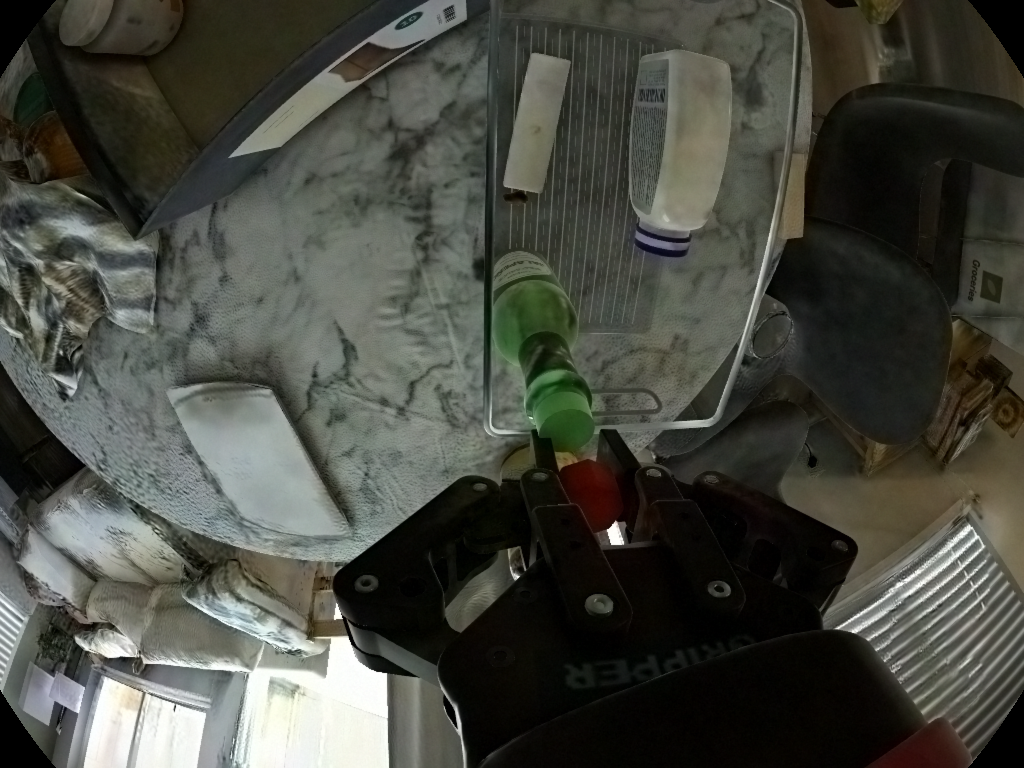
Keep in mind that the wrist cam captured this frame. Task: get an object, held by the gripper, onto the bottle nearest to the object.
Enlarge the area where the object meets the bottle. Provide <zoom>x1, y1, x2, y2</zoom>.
<zoom>460, 360, 630, 530</zoom>
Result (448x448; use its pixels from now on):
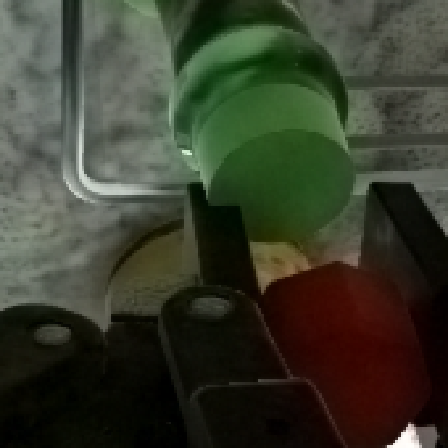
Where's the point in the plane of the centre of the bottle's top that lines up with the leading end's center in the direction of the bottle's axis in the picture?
(296, 232)
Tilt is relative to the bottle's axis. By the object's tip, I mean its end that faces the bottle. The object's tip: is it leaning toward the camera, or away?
away
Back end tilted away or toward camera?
toward
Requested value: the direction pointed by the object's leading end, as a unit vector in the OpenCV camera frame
[-0.02, -0.39, 0.92]
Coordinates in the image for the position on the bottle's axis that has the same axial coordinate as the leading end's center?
(313, 293)
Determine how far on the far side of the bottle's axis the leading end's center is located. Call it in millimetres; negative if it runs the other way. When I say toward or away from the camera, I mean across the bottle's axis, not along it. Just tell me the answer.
9.2
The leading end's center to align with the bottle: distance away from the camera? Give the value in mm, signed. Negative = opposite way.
-9.2
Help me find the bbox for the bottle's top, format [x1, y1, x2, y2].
[208, 129, 355, 245]
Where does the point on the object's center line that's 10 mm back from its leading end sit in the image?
(339, 383)
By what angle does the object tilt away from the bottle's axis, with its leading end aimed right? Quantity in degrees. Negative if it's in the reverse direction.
1
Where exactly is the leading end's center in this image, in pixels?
(326, 336)
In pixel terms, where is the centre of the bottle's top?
(282, 189)
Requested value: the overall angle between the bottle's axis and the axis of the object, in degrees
12
